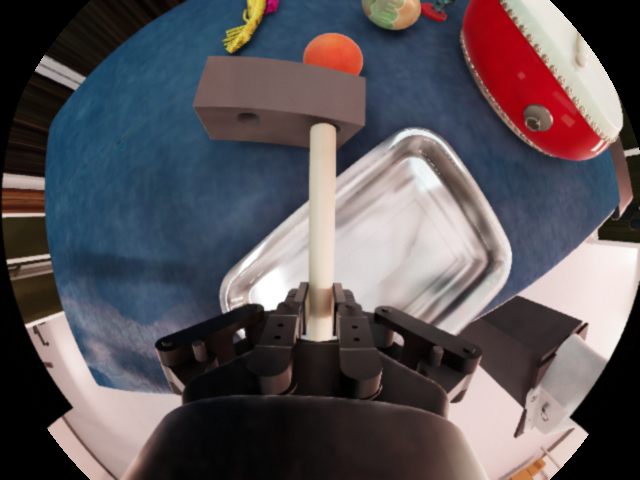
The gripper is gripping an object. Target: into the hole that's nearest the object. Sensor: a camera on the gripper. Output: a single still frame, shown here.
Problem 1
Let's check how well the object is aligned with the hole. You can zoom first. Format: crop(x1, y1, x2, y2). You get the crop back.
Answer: crop(250, 90, 360, 200)
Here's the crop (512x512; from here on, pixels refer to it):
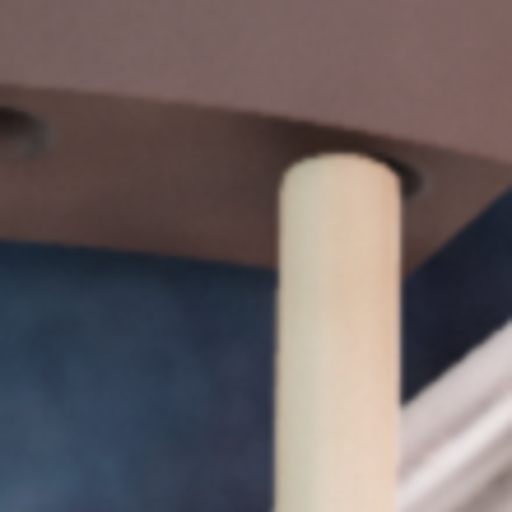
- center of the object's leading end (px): [340, 165]
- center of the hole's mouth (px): [364, 179]
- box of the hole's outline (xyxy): [306, 154, 423, 202]
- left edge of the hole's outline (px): [305, 175]
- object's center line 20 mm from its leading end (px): [338, 300]
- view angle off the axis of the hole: 65°
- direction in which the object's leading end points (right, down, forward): [0.01, -0.99, -0.16]
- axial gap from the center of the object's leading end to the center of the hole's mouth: 2.3 mm
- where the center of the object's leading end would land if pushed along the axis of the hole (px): [341, 151]
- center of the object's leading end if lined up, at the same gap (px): [363, 193]
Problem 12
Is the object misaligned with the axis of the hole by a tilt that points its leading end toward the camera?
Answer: yes
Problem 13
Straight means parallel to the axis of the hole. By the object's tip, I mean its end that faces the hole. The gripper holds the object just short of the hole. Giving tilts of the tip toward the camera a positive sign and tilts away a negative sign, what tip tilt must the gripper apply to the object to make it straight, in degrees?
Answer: -5°
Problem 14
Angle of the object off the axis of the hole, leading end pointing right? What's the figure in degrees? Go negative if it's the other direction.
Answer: -3
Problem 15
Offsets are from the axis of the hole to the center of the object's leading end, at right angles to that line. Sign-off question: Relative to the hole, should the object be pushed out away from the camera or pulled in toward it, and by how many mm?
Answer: Out away from the camera, 9.1 mm
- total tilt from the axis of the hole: 6°
